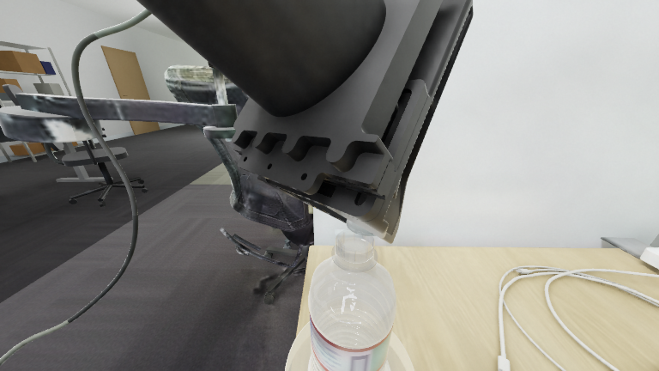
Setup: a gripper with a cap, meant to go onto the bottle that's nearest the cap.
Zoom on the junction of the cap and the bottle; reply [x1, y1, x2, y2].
[320, 180, 420, 280]
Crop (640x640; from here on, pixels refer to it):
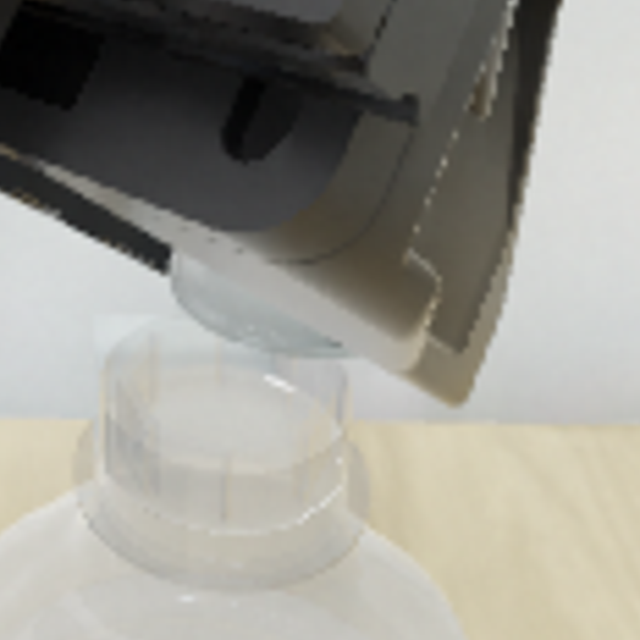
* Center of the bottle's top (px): [226, 381]
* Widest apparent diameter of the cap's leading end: 284 px
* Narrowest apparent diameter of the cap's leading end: 146 px
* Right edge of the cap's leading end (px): [452, 288]
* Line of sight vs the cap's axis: 59°
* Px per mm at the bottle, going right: 10.1
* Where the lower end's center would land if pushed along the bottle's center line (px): [303, 331]
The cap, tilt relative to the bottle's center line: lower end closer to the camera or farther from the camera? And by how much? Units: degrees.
Closer, 3°
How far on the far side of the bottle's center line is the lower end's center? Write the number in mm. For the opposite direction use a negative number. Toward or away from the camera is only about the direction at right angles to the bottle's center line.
9.7
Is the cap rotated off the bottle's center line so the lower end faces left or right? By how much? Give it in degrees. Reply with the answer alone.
Right, 3°
